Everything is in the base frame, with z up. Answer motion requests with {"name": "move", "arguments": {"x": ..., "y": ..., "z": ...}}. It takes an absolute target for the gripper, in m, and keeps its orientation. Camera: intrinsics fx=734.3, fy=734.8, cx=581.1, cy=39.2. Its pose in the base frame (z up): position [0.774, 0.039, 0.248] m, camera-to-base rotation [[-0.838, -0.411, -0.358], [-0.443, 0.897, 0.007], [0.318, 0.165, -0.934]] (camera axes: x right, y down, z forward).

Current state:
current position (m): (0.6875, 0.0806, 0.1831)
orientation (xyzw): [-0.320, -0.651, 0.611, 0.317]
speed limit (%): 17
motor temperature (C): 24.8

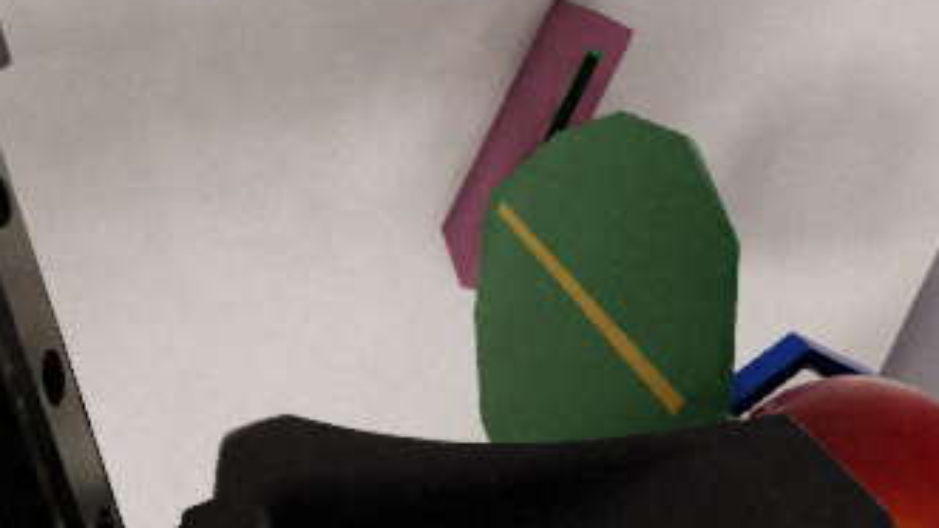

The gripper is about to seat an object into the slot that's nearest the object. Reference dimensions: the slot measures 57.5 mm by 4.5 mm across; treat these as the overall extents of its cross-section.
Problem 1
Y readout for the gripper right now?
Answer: 0.0806
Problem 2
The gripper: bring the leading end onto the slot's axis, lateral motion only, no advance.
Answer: {"name": "move", "arguments": {"x": 0.6781, "y": 0.0595, "z": 0.1831}}
